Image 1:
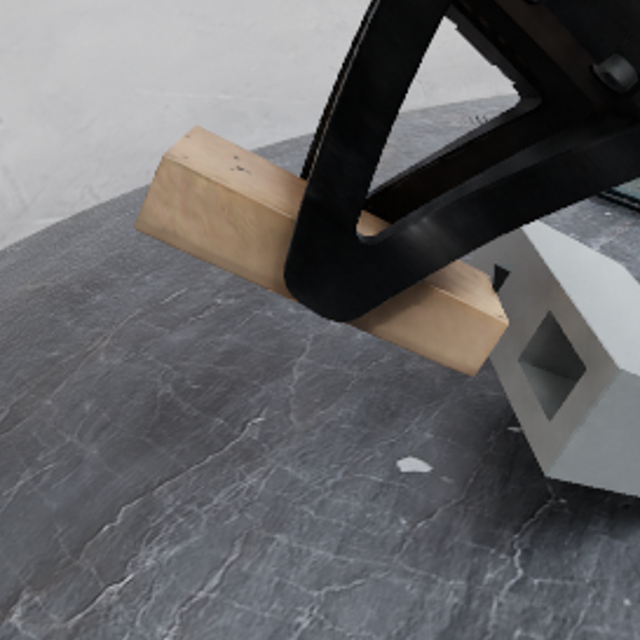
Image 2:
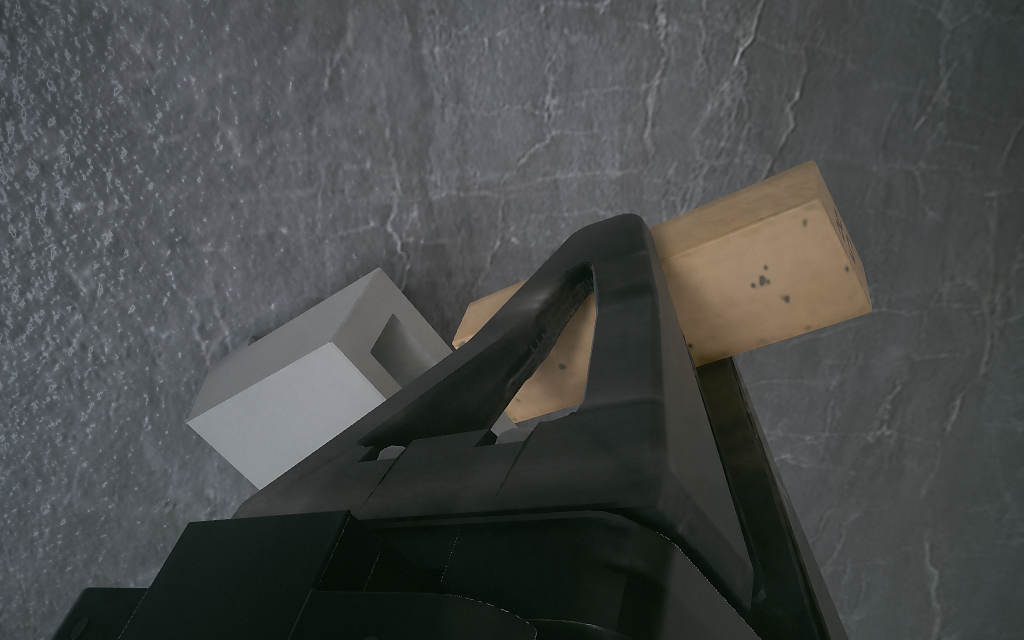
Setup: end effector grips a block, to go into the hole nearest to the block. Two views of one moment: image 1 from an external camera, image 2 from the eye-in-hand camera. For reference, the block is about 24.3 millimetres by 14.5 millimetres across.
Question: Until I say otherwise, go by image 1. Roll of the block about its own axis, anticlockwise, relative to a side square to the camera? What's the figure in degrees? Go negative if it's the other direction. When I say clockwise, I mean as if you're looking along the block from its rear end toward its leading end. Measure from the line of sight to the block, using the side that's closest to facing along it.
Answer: -20

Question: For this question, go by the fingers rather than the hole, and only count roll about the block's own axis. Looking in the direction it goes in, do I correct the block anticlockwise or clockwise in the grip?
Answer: anticlockwise

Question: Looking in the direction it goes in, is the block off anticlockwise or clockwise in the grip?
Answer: clockwise

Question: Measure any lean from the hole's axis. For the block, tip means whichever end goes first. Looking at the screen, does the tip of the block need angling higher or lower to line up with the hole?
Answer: Higher

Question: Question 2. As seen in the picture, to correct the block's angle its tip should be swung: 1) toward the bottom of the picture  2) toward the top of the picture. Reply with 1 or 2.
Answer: 2

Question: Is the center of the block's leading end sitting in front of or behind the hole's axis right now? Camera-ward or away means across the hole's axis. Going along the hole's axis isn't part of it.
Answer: behind

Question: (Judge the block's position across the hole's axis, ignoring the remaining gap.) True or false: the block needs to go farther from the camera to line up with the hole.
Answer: False

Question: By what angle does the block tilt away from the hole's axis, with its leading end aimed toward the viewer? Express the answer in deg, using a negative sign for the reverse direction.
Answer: 2

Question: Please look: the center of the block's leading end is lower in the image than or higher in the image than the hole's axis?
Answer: higher
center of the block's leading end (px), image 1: [481, 323]
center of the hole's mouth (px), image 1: [549, 363]
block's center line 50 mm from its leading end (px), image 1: [274, 225]
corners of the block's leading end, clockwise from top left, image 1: [488, 274], [511, 323], [474, 379], [455, 324]
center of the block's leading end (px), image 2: [491, 363]
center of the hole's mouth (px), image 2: [417, 371]
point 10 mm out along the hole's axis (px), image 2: [450, 355]
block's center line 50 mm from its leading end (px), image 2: [705, 285]
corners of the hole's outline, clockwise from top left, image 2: [392, 312], [459, 388], [441, 431], [369, 352]
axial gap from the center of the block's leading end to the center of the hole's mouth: 17.4 mm
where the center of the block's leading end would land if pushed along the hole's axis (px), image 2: [432, 391]
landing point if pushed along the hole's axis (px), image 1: [543, 347]
